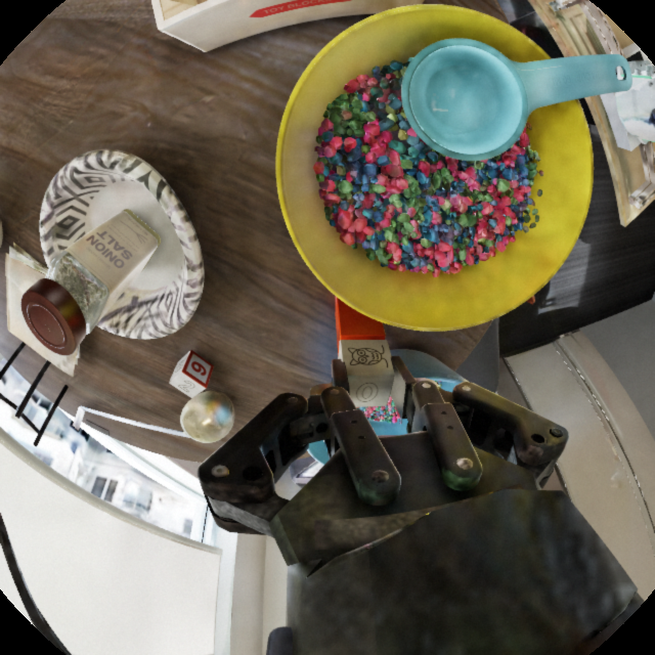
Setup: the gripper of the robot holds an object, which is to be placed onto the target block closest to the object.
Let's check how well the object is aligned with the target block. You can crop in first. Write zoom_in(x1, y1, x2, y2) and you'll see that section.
zoom_in(310, 290, 420, 400)
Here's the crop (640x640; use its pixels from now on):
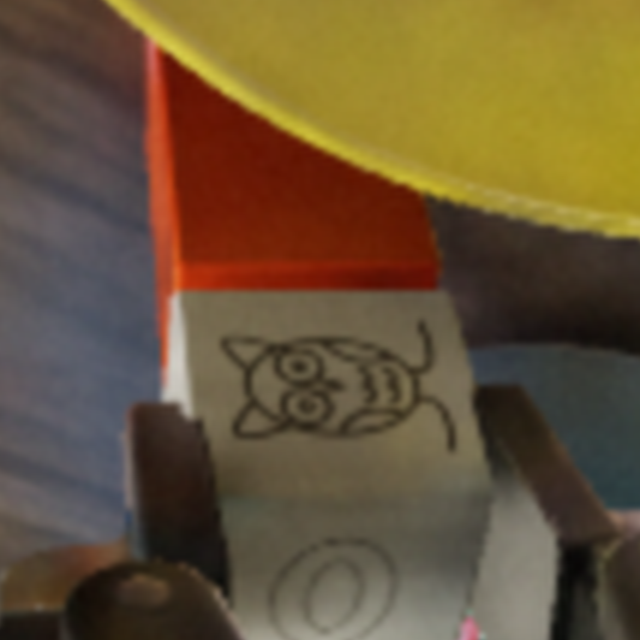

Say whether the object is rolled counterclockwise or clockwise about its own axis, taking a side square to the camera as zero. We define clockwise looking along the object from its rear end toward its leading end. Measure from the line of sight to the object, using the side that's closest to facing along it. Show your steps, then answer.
Across its leading end, its midline runs from (163, 387) to (428, 384)
Square to the camera, that would run from (165, 408) to (429, 363)
So it's rolled about 13° clockwise
=> Clockwise

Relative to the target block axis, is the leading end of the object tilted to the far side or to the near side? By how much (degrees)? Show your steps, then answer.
If it were straight, the object would be seen about 46° from end-on
It's seen about 46° from end-on
Its rear end leans 46 - 46 = 0°
=> 0°

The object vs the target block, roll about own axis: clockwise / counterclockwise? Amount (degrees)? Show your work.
Across its leading end, its midline runs from (163, 387) to (428, 384)
Matched to the target block, that would run from (163, 390) to (428, 381)
So it's rolled about 2° clockwise
=> Clockwise, 2°

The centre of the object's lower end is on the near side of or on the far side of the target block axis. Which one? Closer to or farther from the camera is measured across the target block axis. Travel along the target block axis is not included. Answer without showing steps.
Far side

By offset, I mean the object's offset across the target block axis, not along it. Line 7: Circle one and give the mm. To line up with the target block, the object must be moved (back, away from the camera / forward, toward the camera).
Forward, toward the camera, 1.7 mm
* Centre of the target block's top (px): (300, 363)
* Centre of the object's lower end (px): (297, 386)
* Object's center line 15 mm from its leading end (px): (314, 486)
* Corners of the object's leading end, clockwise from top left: (172, 286), (450, 285), (407, 473), (156, 477)
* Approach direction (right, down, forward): [-0.02, -0.63, 0.77]
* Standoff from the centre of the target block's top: 1.7 mm
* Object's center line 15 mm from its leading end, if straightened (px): (312, 486)
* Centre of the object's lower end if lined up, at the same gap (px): (302, 374)
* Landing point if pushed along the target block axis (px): (295, 375)
